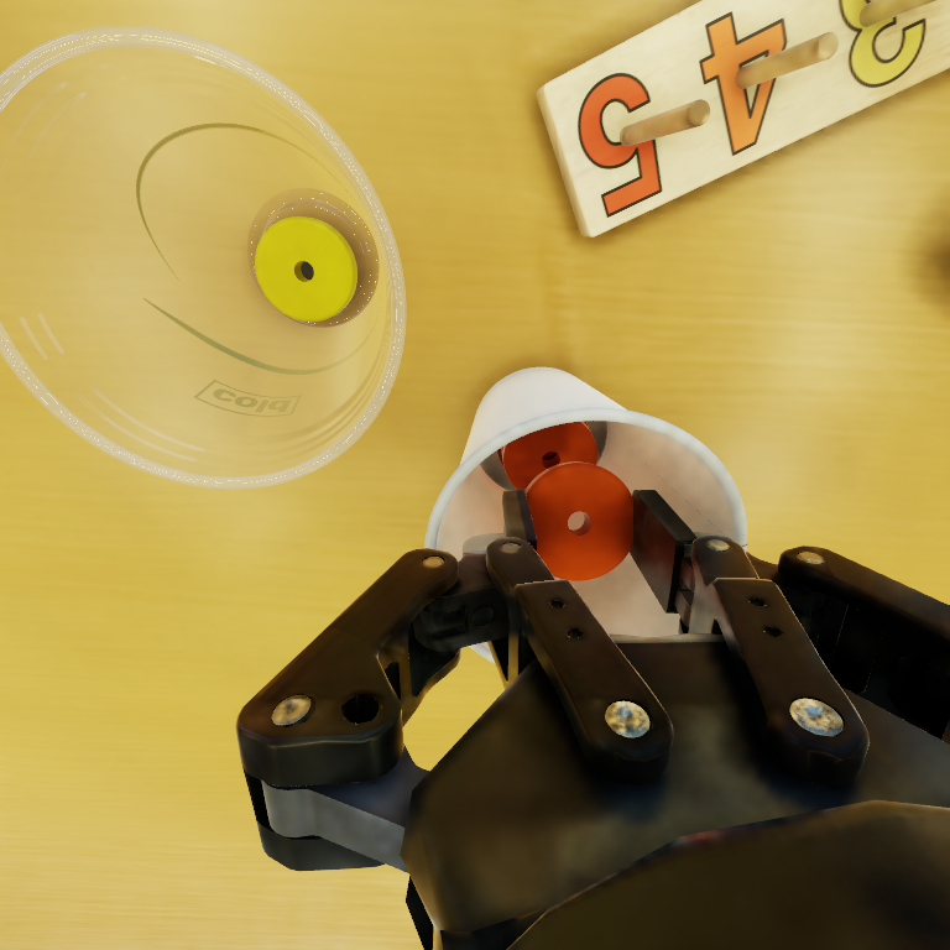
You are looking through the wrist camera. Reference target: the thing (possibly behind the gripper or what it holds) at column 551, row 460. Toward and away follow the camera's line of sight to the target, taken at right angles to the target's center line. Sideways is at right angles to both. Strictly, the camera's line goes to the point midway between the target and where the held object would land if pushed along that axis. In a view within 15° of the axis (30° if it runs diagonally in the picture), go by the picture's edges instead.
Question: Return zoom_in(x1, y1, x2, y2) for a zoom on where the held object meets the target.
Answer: zoom_in(400, 320, 680, 600)
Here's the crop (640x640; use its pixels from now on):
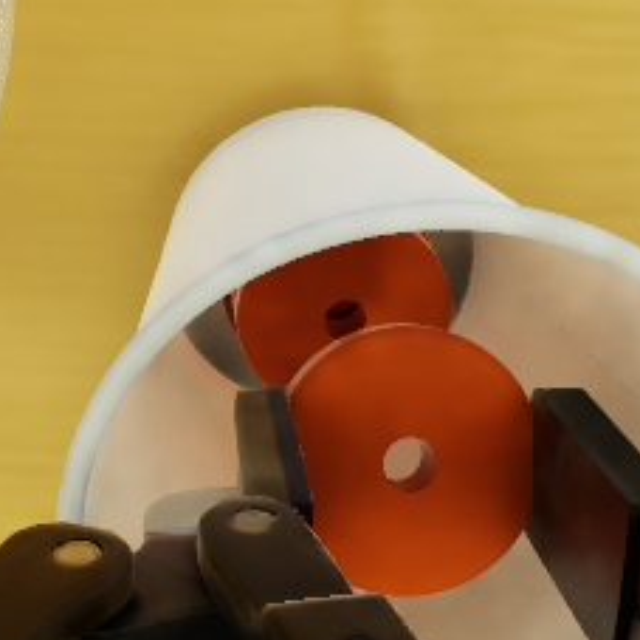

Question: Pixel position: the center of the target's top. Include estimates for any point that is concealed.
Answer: [345, 320]

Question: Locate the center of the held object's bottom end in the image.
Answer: [395, 454]

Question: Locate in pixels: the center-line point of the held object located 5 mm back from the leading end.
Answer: [403, 459]

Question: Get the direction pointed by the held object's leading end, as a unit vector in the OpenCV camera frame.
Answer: [-0.03, -0.07, 1.00]

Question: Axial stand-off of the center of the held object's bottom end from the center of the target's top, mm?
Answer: 41.4 mm

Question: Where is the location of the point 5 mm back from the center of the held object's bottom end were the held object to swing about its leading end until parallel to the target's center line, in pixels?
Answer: [402, 471]

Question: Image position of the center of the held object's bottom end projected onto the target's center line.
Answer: [387, 433]

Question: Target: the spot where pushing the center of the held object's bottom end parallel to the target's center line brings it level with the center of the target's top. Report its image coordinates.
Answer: [352, 338]

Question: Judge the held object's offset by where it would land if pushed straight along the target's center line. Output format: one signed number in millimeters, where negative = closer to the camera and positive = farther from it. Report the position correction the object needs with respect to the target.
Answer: -3.7

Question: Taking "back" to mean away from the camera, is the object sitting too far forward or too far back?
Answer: too far back

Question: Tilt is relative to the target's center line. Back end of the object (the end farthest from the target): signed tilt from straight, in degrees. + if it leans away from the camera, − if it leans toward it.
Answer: -19°

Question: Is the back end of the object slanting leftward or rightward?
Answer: It slants rightward.

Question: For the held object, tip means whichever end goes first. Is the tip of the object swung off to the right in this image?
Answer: No.

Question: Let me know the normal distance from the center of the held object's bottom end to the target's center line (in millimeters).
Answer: 3.7
